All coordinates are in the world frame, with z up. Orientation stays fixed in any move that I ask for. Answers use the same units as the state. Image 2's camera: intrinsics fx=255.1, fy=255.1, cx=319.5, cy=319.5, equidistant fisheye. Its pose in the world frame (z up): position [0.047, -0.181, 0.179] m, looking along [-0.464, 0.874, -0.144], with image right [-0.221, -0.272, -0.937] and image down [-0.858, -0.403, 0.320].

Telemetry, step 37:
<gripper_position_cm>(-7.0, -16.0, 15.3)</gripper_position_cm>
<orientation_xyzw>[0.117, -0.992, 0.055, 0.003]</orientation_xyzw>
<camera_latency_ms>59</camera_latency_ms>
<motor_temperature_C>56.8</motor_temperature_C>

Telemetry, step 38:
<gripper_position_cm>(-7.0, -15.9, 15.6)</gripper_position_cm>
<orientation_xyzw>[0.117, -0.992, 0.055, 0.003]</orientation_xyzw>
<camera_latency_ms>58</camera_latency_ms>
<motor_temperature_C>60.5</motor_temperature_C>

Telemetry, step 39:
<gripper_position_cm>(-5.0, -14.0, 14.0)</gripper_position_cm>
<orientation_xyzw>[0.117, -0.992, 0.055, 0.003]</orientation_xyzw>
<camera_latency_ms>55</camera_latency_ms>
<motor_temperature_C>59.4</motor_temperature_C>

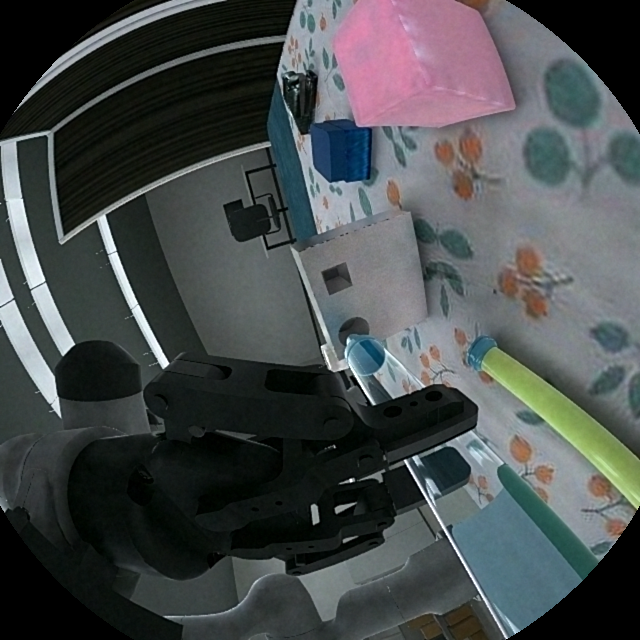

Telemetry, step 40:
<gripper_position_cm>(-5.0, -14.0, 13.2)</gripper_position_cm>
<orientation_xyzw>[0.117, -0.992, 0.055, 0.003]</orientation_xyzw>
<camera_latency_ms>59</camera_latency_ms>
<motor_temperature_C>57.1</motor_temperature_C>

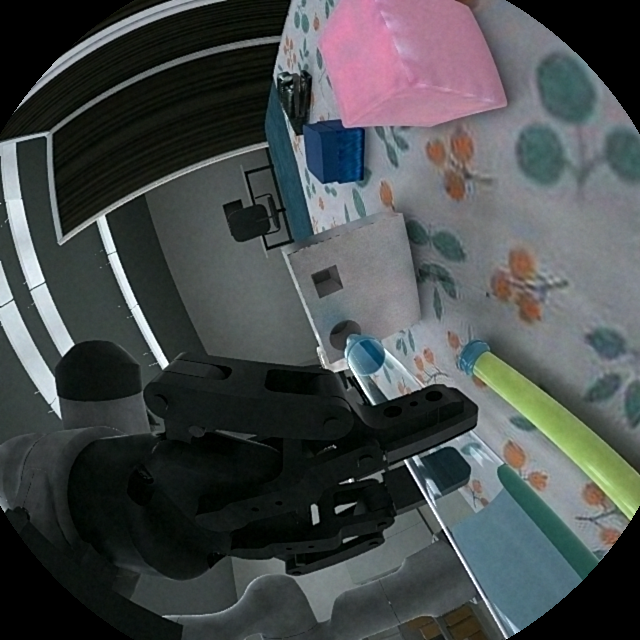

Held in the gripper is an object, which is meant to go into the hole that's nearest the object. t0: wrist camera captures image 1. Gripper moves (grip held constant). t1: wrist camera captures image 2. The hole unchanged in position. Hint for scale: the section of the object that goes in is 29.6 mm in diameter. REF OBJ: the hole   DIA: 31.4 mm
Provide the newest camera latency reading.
59 ms
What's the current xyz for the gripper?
(-5.0, -14.0, 13.2)
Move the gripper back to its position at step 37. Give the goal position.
(-7.0, -16.0, 15.3)
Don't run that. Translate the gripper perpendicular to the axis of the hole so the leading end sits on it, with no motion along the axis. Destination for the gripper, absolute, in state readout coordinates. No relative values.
(-4.4, -14.0, 13.7)
